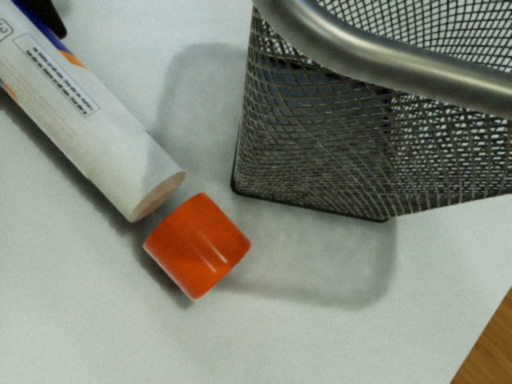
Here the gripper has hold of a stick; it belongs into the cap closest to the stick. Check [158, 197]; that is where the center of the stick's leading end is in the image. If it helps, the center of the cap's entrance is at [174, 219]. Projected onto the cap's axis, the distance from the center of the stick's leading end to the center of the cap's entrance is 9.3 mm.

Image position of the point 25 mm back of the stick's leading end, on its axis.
[109, 144]

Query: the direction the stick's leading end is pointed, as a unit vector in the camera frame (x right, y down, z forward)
[0.69, 0.72, -0.07]

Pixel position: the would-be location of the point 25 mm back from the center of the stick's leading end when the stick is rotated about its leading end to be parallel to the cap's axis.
[109, 144]

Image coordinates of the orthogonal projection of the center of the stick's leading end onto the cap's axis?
[156, 199]

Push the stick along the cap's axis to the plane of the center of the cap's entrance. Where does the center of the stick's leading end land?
[176, 216]
